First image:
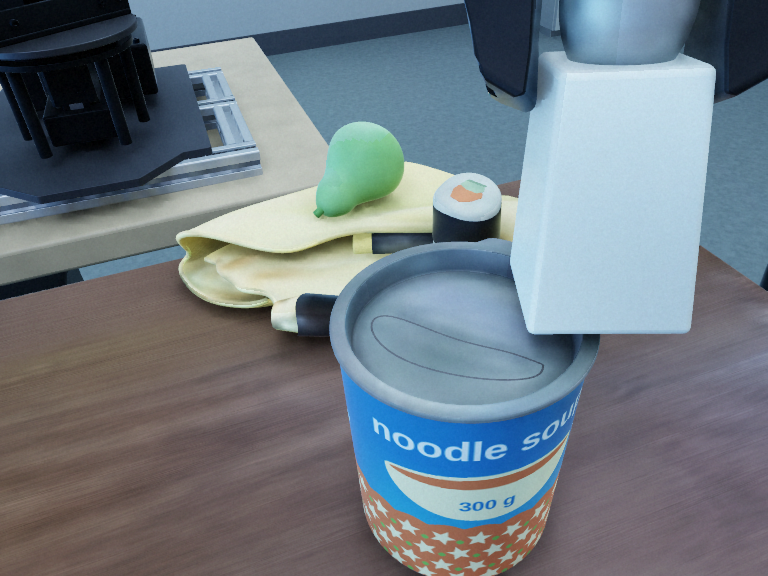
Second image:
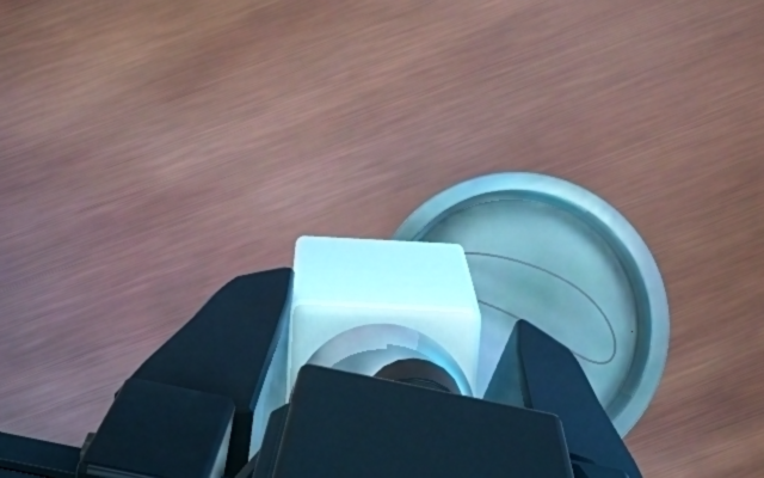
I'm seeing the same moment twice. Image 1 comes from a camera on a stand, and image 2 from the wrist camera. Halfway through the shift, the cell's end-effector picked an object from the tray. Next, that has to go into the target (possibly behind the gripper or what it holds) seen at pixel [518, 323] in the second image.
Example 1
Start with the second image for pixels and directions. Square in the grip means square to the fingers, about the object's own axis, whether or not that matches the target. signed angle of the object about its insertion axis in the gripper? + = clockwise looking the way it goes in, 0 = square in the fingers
-9°
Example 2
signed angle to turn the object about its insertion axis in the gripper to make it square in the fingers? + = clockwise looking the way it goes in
+9°
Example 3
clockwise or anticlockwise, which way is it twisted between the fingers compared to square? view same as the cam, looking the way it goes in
anticlockwise
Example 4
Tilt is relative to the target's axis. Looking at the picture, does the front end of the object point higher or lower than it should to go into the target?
higher
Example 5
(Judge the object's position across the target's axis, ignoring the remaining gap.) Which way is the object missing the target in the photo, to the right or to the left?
It's missing it to the left.
